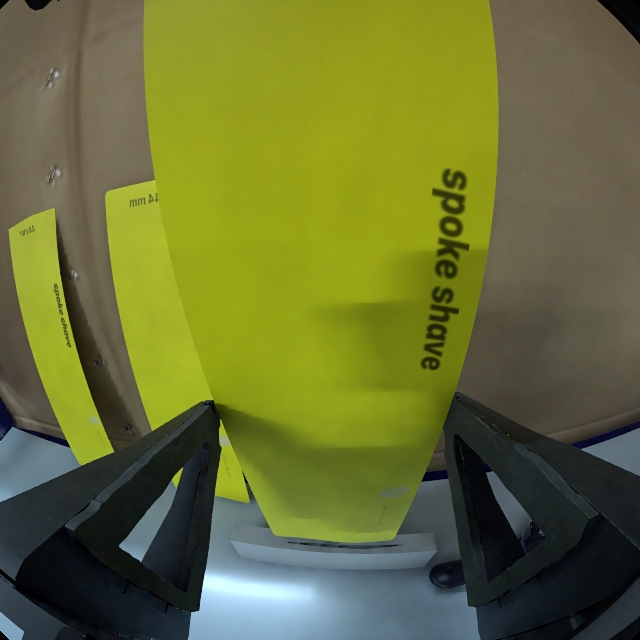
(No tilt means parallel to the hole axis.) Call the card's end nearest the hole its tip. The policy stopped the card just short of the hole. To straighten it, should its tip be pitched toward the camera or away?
Its tip should be pitched toward the camera.

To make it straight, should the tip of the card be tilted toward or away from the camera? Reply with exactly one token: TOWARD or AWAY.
TOWARD

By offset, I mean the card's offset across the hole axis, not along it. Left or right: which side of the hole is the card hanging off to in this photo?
left
